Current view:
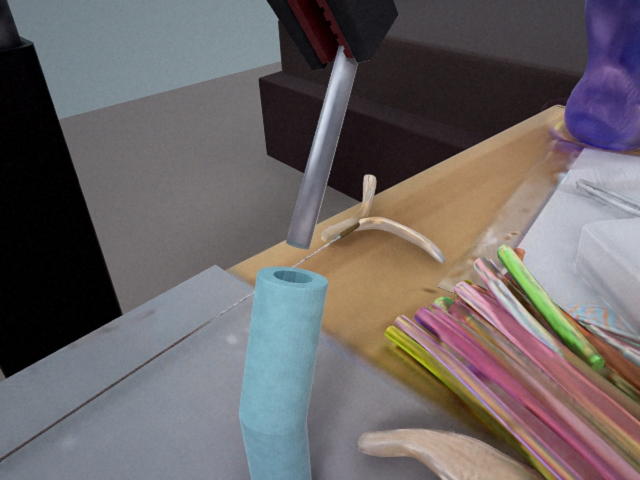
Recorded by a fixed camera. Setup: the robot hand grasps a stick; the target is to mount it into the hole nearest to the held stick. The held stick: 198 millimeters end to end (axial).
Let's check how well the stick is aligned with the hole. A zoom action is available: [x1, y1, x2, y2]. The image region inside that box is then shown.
[200, 140, 380, 320]
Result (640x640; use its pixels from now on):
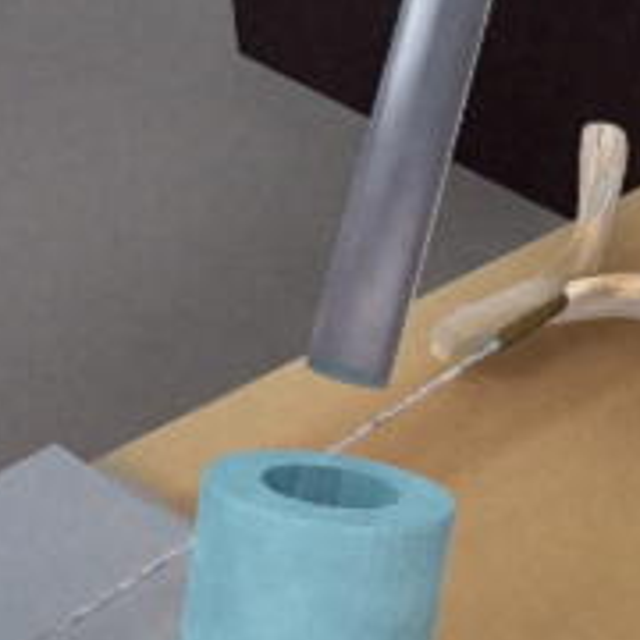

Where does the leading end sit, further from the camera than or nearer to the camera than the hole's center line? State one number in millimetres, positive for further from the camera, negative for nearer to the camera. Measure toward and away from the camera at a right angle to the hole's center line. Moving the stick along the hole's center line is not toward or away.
-0.3

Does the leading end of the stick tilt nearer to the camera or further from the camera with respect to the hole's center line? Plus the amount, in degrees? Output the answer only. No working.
Nearer, 23°

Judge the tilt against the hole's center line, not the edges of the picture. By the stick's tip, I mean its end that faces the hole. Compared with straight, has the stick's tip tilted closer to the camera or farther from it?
Closer to the camera.

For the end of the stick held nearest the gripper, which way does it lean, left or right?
right

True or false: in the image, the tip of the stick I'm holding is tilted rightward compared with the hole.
False
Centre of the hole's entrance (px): (330, 486)
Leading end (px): (347, 376)
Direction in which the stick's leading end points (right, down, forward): [-0.24, 0.95, -0.20]
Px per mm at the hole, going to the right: 12.6
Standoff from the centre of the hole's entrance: 9.1 mm
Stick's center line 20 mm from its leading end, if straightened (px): (384, 122)
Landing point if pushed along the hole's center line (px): (331, 487)
